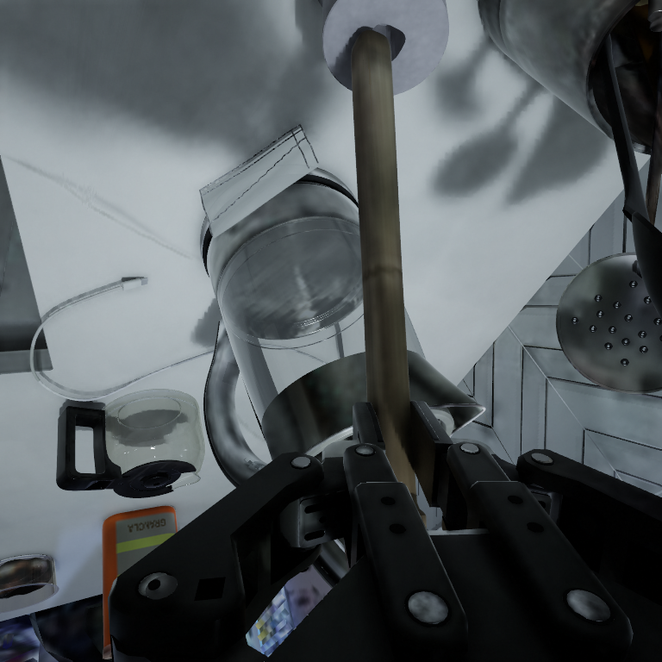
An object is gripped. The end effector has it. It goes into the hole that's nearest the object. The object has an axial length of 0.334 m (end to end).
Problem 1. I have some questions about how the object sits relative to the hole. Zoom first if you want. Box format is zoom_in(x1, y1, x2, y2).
zoom_in(280, 0, 440, 160)
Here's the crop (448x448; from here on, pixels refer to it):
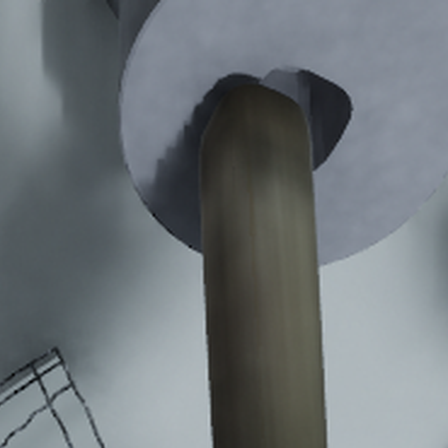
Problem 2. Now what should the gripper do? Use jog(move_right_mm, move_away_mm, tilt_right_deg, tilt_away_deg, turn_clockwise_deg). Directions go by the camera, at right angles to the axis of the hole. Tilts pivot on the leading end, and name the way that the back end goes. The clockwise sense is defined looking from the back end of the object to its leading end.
jog(7.7, 3.5, 0, -1, 0)
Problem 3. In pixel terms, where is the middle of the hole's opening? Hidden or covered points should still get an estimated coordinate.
(293, 122)
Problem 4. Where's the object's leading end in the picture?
(253, 124)
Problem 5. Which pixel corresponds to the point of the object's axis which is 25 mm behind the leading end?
(257, 219)
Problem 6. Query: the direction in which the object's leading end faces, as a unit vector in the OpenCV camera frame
[0.00, -0.94, 0.35]
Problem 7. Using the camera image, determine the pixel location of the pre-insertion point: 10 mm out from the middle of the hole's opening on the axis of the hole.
(296, 158)
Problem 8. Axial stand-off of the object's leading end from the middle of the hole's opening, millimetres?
3.8 mm
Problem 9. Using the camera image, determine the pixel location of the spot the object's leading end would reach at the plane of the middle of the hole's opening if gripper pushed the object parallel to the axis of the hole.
(252, 110)
